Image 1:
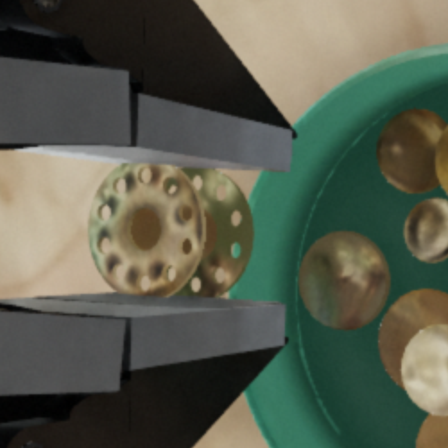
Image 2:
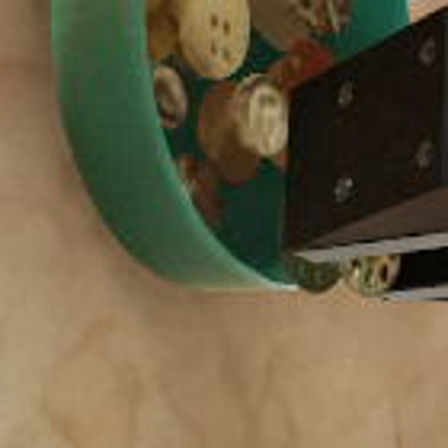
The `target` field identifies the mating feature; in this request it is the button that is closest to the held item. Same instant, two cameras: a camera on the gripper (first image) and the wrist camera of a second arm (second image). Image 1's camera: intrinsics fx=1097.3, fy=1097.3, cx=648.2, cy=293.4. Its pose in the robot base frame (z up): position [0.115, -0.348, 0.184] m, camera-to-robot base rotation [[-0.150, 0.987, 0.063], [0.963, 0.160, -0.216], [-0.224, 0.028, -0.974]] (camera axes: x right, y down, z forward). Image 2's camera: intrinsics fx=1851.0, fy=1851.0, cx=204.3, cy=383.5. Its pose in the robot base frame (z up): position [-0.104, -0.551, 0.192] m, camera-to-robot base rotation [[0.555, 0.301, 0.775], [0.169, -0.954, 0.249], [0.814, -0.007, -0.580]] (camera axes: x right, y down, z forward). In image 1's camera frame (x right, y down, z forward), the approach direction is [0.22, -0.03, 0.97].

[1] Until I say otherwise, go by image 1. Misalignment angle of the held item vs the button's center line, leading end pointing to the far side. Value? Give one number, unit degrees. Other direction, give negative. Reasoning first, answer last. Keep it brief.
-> Leading end at [198, 234]
10 mm back along its center line: [151, 232]
If it were straight, that would be at [155, 232]
The difference has a component of 4.5 px to the far side
At about 6.05 px/mm, that's 4.5 / 6.05 = 0.7 mm
Its back end leans asin(0.7 / 10) = 4° that way, so its leading end points to the near side
=> -4

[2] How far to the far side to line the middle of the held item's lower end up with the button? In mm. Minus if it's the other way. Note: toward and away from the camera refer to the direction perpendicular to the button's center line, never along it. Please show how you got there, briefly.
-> Image 1: leading end at [198, 234], button at [340, 280]
Image 2: leading end at [314, 230], button at [193, 206]
Let g be the gap along the axis, d the offset away from image 1's camera, and s the offset downward in image 1
s ≈ -7.6 mm
In image 1 it looks 20.7 mm out along the axis: 0.48 g + 0.88 d + 0.03 s = 20.7
In image 2 it looks 18.9 mm out along the axis: 0.81 g - 0.16 d + 0.56 s = 18.9
Solving: g = 30.0 mm, d = 7.4 mm
=> -7.4
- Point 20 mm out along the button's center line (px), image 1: [279, 282]
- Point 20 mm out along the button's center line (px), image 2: [290, 199]
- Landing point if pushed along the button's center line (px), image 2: [163, 239]
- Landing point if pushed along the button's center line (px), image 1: [302, 238]

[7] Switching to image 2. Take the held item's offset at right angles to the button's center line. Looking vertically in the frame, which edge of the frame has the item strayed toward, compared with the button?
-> The bottom edge
